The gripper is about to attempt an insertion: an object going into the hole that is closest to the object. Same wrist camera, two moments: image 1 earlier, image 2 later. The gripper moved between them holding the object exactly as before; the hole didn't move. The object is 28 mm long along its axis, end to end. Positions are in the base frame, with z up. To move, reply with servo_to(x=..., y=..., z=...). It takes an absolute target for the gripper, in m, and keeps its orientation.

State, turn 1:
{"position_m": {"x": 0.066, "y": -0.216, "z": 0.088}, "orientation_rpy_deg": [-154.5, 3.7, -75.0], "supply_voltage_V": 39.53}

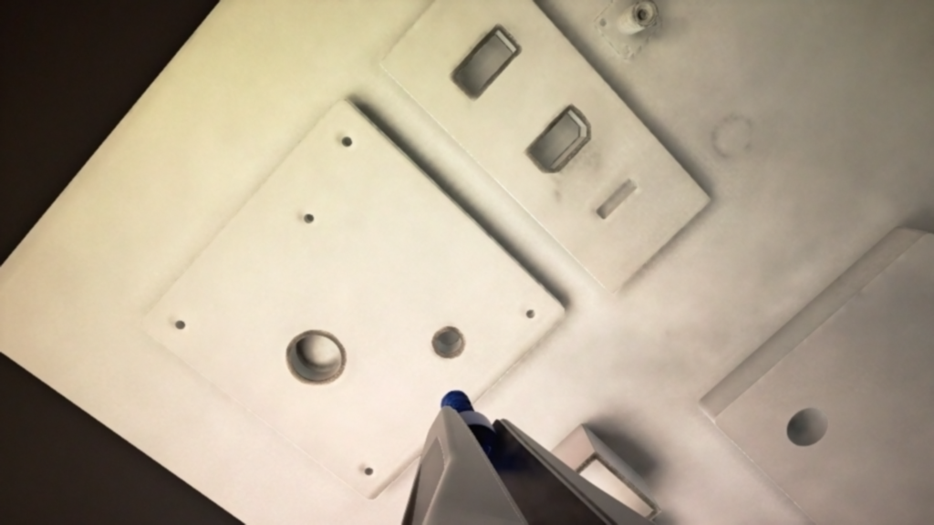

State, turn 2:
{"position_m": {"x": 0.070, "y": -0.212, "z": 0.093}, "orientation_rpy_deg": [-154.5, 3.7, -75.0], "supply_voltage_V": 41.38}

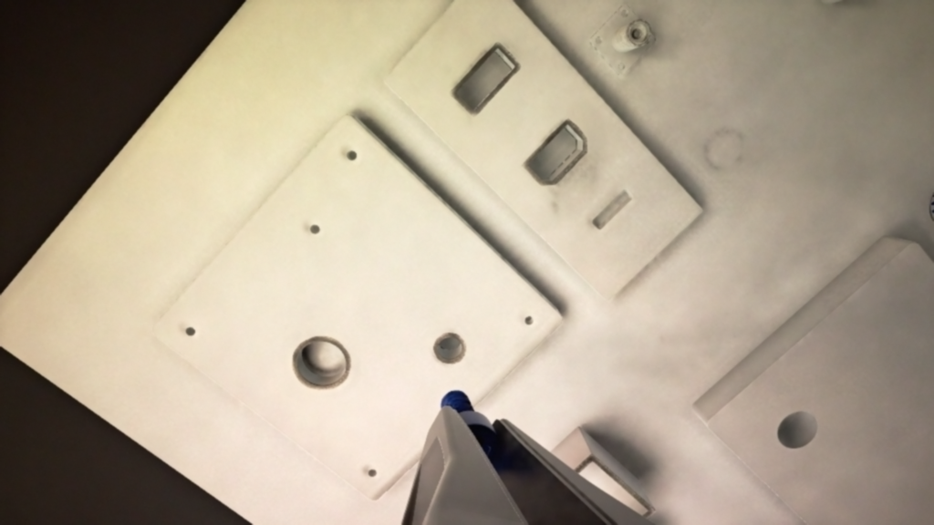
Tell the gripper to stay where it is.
servo_to(x=0.070, y=-0.212, z=0.093)
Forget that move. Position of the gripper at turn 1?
{"x": 0.066, "y": -0.216, "z": 0.088}
